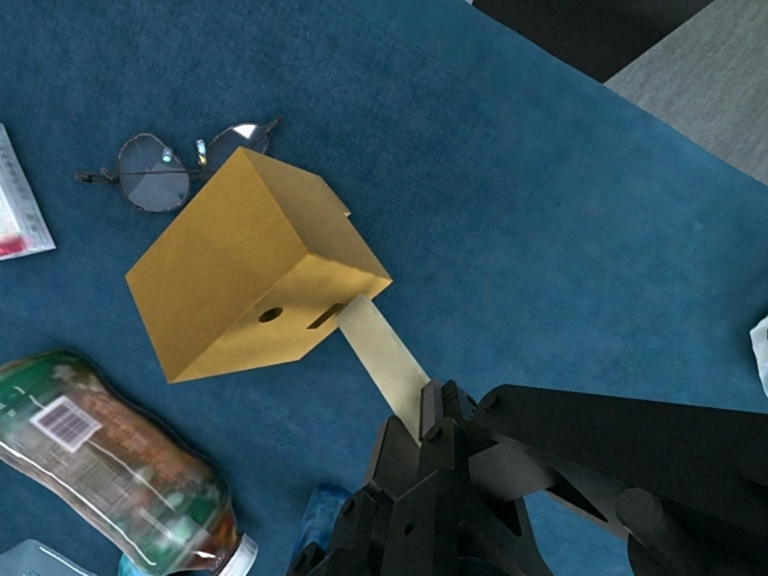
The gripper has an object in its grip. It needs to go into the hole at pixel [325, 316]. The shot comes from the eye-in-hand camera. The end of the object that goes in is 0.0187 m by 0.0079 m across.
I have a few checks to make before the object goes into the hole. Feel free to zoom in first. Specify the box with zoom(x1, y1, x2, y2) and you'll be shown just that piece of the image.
zoom(270, 240, 460, 430)
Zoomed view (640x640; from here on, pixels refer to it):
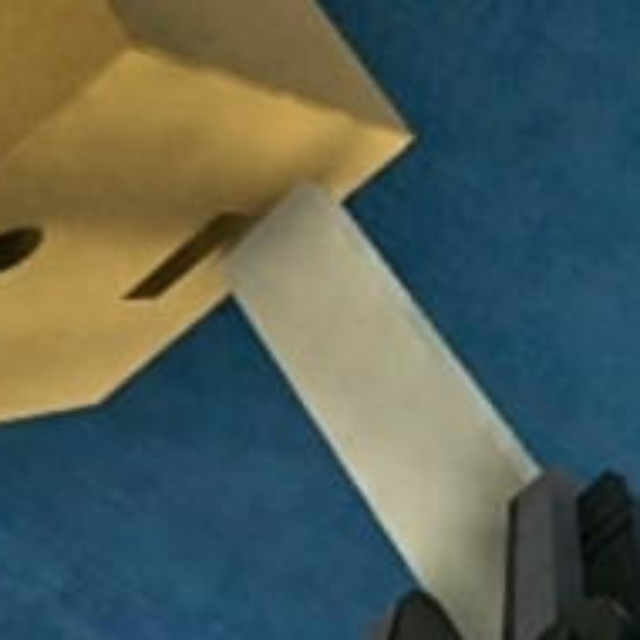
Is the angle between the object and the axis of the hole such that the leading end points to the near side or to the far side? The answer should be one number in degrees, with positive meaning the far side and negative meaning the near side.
+10
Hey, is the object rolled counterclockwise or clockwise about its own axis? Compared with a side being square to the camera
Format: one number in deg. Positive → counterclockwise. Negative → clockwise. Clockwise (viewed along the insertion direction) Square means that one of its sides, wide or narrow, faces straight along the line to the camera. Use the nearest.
+21
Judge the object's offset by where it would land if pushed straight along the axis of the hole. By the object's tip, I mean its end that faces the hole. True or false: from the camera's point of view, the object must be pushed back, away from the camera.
False
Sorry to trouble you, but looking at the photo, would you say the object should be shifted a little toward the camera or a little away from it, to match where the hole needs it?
toward
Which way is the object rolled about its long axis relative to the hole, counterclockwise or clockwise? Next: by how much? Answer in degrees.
0°
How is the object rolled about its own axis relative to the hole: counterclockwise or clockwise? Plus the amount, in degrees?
0°
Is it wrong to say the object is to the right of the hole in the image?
No
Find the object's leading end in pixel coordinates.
x=273, y=227
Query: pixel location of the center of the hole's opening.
x=188, y=257
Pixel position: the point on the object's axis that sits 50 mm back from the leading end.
x=473, y=514
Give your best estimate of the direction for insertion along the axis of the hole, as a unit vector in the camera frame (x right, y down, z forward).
[-0.55, -0.78, 0.30]
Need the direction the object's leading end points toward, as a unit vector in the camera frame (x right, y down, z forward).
[-0.55, -0.70, 0.45]
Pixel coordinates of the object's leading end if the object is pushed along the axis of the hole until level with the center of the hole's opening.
x=267, y=219
